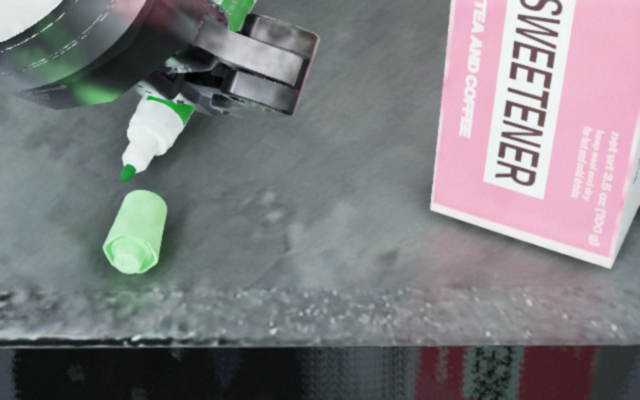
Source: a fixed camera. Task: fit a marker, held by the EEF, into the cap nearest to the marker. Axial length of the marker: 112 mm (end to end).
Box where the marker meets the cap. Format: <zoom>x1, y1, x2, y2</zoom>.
<zoom>40, 100, 180, 240</zoom>
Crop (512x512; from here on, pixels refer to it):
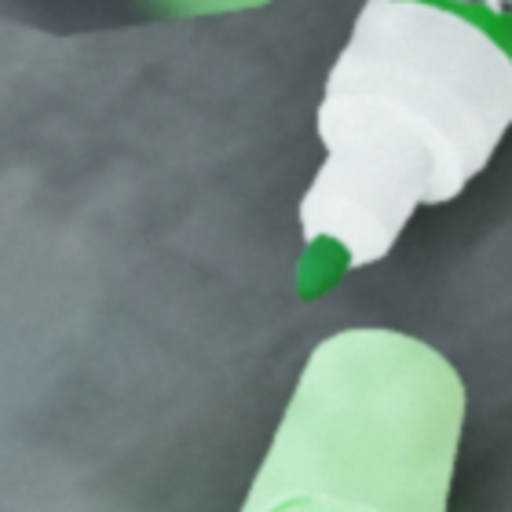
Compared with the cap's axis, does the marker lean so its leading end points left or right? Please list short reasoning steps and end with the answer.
Leading end at [304, 296]
30 mm back along its center line: [438, 66]
If it were straight, that would be at [375, 82]
The difference has a component of 55.6 px right
At about 10.41 px/mm, that's 55.6 / 10.41 = 5.3 mm
Its tail end leans asin(5.3 / 30) = 10° that way, so its leading end points left
Answer: left
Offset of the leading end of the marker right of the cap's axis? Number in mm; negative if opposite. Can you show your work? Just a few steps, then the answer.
Leading end at [304, 296], cap at [385, 386]
Gap along the axis ≈ 6.9 mm
Pushed straight in, it lands at [287, 348]
Its miss has a component of 105.4 px left
Scale that way ≈ 10.74 px/mm
Offset = 105.4 / 10.74 = 9.8 mm
Answer: -9.8
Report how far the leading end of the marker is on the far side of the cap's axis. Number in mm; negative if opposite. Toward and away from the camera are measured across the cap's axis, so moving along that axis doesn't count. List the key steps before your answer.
Leading end at [304, 296], cap at [385, 386]
Gap along the axis ≈ 6.9 mm
Pushed straight in, it lands at [287, 348]
Its miss has a component of 7.1 px towards the camera
Scale that way ≈ 7.28 px/mm
Offset = 7.1 / 7.28 = 1.0 mm
Answer: -1.0
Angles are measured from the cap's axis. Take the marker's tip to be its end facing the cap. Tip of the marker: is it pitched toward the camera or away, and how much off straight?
Away, 11°
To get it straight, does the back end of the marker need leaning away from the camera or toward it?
Away from the camera
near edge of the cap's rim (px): [401, 338]
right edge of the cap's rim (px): [456, 409]
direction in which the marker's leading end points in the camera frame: [-0.38, 0.74, -0.56]
